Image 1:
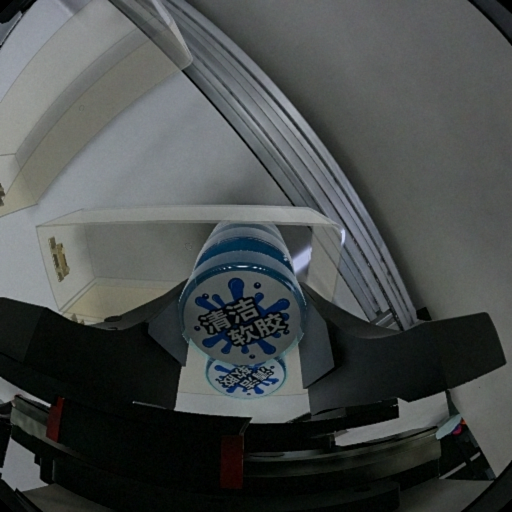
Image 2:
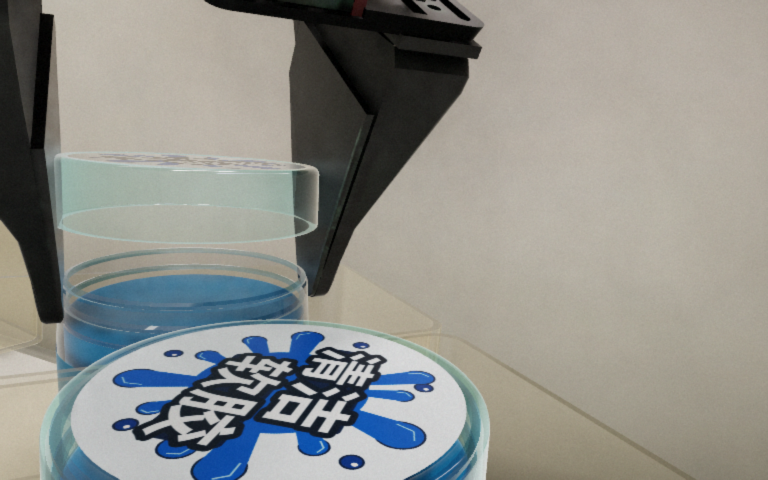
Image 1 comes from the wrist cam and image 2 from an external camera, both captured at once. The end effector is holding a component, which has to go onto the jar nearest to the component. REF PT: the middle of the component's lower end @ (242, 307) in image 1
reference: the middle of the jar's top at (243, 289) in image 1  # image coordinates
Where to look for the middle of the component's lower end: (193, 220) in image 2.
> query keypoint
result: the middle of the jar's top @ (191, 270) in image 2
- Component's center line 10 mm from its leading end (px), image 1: (242, 317)
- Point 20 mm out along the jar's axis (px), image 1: (242, 308)
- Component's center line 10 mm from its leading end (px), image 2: (193, 182)
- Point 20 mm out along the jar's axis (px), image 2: (191, 198)
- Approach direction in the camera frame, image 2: [-0.07, 0.98, 0.19]
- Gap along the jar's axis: 14.5 mm
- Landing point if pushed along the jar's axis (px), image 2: (193, 273)
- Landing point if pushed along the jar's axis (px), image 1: (243, 293)

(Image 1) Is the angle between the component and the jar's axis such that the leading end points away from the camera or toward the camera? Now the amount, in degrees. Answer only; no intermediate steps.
Away, 0.8°

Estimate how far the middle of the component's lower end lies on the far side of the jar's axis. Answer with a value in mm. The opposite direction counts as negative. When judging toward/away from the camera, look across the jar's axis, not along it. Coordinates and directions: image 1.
3.1

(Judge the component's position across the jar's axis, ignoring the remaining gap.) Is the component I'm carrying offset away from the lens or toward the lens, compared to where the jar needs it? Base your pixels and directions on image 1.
It's offset away from the lens.
